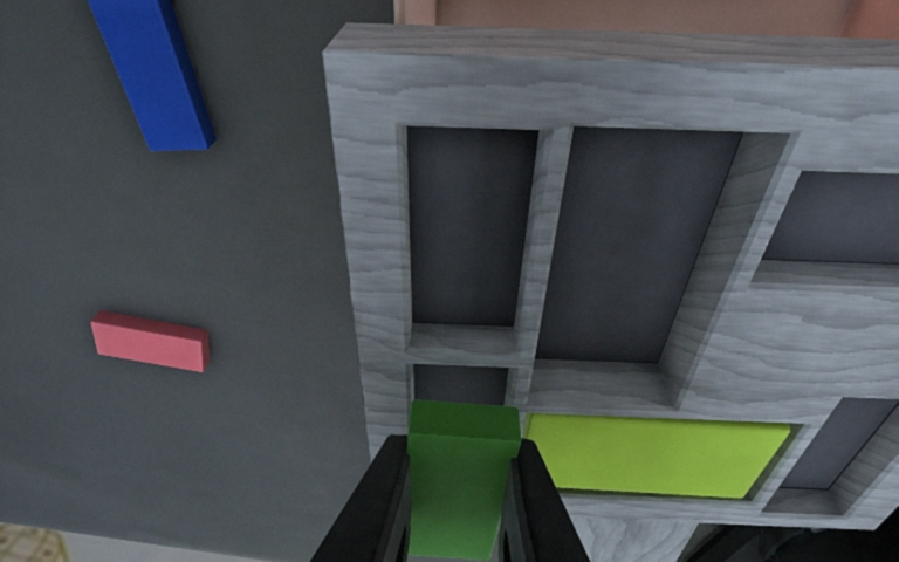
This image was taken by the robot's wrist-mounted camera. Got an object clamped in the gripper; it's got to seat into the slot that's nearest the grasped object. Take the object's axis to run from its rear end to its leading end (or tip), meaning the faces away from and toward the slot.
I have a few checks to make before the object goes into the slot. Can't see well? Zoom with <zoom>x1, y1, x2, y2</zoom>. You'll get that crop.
<zoom>220, 152, 630, 562</zoom>
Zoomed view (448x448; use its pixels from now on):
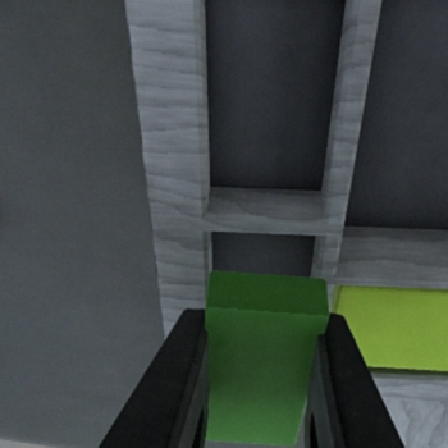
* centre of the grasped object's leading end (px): (257, 348)
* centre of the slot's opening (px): (260, 311)
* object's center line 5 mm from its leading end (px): (256, 373)
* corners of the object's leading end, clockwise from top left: (209, 267), (327, 276), (294, 410), (202, 404)
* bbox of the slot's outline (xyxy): [206, 233, 324, 374]
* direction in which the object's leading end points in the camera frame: [0.03, -0.61, 0.79]
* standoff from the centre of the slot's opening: 13.2 mm
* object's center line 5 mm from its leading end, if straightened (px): (256, 373)
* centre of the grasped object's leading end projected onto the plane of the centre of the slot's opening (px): (258, 289)

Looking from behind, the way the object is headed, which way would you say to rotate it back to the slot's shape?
Counterclockwise.

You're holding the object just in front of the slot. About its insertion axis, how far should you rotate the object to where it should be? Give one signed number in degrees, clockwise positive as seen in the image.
-3°

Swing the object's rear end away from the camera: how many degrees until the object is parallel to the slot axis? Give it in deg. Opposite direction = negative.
0

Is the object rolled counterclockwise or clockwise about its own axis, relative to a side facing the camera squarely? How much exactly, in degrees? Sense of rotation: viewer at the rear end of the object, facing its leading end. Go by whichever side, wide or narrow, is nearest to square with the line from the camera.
clockwise, 4 degrees

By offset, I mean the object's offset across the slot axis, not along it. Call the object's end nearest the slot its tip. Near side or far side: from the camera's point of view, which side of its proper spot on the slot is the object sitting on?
Near side

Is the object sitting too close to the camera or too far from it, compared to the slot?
Too close

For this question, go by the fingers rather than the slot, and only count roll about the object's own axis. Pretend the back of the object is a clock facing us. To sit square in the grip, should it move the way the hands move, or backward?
It should move backward, 2°.
